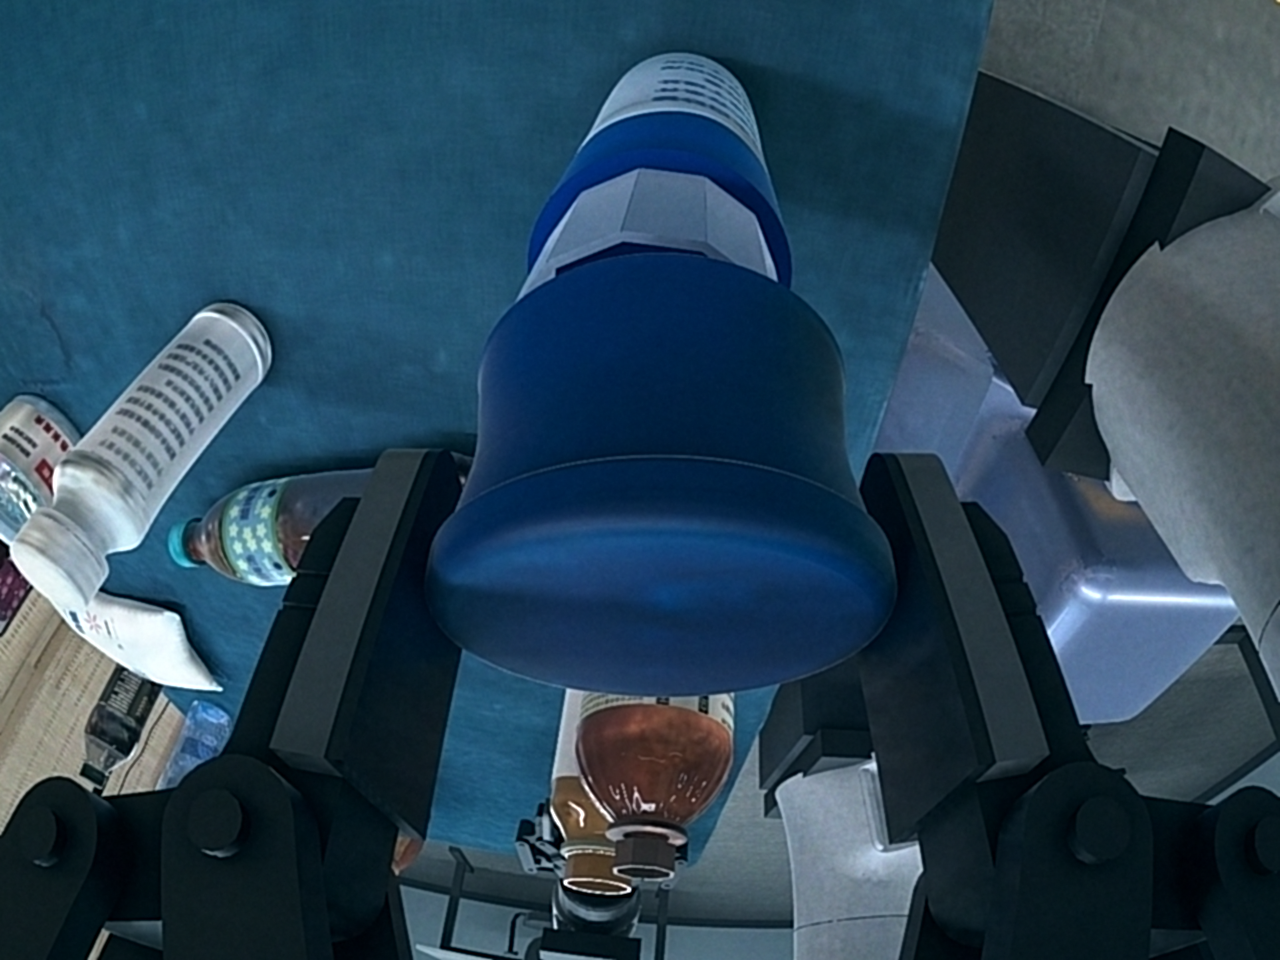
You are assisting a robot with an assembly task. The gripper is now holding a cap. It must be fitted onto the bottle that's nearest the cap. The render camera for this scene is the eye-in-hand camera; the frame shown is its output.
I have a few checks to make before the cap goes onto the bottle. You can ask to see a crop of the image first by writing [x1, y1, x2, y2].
[200, 60, 980, 840]
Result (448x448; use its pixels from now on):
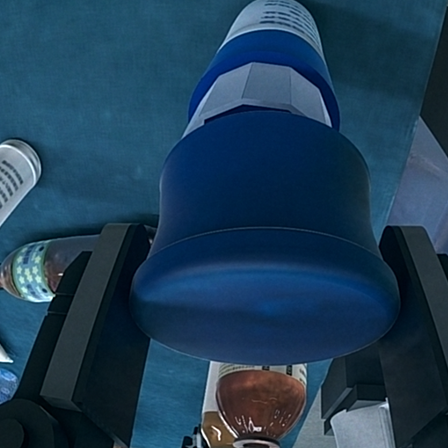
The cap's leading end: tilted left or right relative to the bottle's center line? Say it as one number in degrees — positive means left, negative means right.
+4
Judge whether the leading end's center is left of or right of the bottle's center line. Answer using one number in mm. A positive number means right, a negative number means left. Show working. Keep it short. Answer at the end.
Leading end at (265, 194), bottle at (256, 176)
Gap along the axis ≈ 6.8 mm
Pushed straight on, it lands at (266, 177)
Its miss has a component of 10.4 px right
Scale that way ≈ 4.23 px/mm
Offset = 10.4 / 4.23 = 2.5 mm
Answer: +2.5
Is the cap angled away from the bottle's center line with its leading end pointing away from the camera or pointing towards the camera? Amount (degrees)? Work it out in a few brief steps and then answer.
If it were straight, the cap would be seen about 36° from end-on
It's seen about 49° from end-on
Its tail end leans 49 - 36 = 13° away from the camera, so its leading end points towards the camera
Answer: towards, 13°
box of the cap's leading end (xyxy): [160, 109, 369, 250]
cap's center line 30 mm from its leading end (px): (264, 322)
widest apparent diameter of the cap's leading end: 209 px
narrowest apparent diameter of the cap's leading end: 141 px
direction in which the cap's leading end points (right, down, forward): [0.02, -0.83, 0.56]
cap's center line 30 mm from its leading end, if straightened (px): (254, 301)
